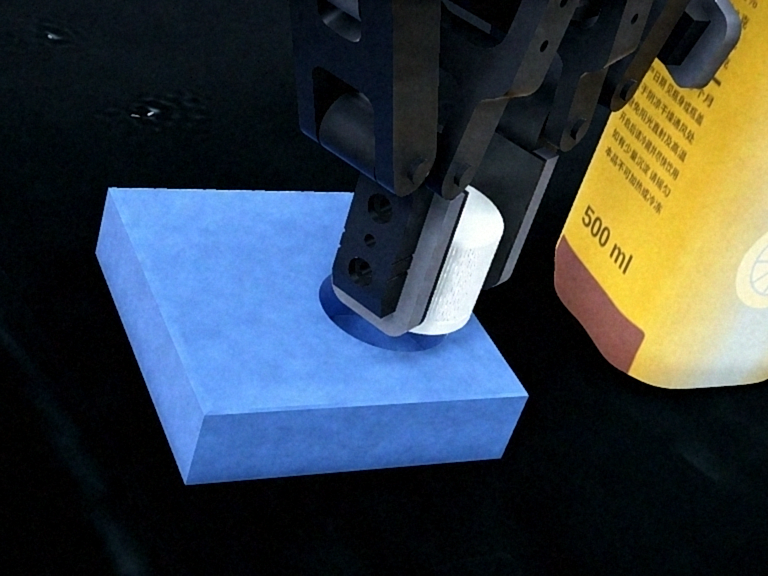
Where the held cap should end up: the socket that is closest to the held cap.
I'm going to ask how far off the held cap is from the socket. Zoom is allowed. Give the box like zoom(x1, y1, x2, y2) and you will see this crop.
zoom(240, 180, 540, 480)
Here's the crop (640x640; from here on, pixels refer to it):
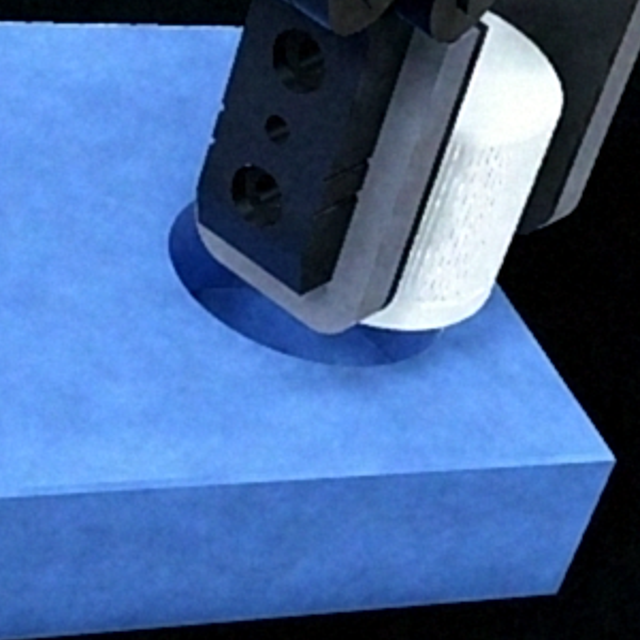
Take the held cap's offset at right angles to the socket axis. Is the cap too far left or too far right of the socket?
right
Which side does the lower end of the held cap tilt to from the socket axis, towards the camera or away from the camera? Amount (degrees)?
0°
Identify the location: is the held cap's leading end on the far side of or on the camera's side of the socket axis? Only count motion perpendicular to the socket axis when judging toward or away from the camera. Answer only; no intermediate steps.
camera's side
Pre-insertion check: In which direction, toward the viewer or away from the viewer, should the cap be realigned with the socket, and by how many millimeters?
Away from the viewer, 3.5 mm
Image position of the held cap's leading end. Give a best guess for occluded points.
[363, 245]
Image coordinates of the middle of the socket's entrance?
[309, 272]
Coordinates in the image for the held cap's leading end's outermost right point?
[490, 290]
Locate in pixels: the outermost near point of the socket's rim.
[280, 352]
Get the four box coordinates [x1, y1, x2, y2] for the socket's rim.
[168, 185, 447, 366]
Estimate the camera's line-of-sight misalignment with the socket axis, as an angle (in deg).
56°
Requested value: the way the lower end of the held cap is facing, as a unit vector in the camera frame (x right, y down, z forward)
[-0.27, 0.79, 0.55]
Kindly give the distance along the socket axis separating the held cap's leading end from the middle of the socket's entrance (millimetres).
8.1 mm
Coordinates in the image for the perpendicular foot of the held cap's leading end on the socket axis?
[329, 214]
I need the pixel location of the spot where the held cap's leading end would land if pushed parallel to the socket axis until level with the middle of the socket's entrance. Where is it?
[342, 303]
